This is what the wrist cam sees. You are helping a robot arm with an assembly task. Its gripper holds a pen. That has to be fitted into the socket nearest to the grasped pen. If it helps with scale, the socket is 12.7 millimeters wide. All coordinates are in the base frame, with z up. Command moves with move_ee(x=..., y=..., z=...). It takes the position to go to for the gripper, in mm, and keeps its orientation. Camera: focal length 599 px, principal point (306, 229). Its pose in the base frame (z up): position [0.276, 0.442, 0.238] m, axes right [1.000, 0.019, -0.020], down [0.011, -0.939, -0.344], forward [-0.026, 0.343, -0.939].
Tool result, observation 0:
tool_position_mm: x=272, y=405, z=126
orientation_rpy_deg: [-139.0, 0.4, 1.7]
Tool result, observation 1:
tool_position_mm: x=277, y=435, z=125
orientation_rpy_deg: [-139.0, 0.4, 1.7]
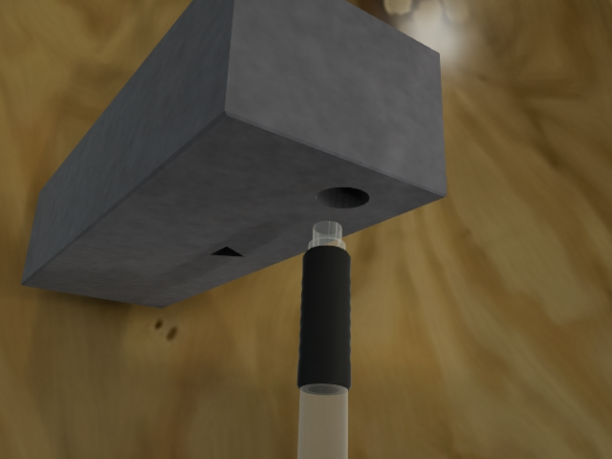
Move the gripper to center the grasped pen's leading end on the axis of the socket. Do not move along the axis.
move_ee(x=280, y=435, z=124)

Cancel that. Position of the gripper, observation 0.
x=272, y=405, z=126

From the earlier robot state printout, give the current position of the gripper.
x=277, y=435, z=125

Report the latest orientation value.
[-139.0, 0.4, 1.7]
